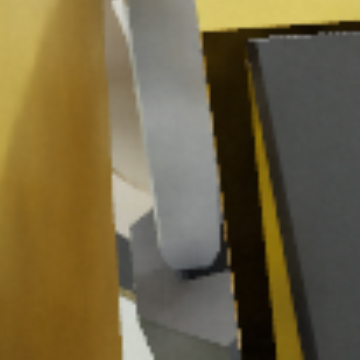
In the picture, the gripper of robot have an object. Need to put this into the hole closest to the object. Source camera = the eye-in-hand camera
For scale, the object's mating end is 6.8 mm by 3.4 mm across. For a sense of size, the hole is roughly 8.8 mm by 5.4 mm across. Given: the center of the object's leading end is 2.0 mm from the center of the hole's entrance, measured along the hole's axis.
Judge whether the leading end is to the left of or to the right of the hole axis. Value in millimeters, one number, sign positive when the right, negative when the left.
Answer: -2.3
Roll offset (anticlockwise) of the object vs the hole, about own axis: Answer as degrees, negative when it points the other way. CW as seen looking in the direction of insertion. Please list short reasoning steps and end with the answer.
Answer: Across its leading end, its midline runs from (163, 257) to (216, 252)
Matched to the hole, that would run from (163, 258) to (216, 251)
So it's rolled about 2° clockwise
Final answer: -2
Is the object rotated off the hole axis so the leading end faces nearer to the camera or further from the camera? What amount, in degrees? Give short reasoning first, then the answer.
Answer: Leading end at (190, 254)
30 mm back along its center line: (172, 69)
If it were straight, that would be at (115, 54)
The difference has a component of 31.1 px nearer to the camera
At about 8.05 px/mm, that's 31.1 / 8.05 = 3.9 mm
Its back end leans asin(3.9 / 30) = 7° that way, so its leading end points further from the camera
Final answer: further, 7°
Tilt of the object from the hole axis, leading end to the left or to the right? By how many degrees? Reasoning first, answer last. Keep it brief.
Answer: Leading end at (190, 254)
30 mm back along its center line: (172, 69)
If it were straight, that would be at (115, 54)
The difference has a component of 48.2 px to the right
At about 10.68 px/mm, that's 48.2 / 10.68 = 4.5 mm
Its back end leans asin(4.5 / 30) = 9° that way, so its leading end points to the left
Final answer: left, 9°
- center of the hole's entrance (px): (211, 249)
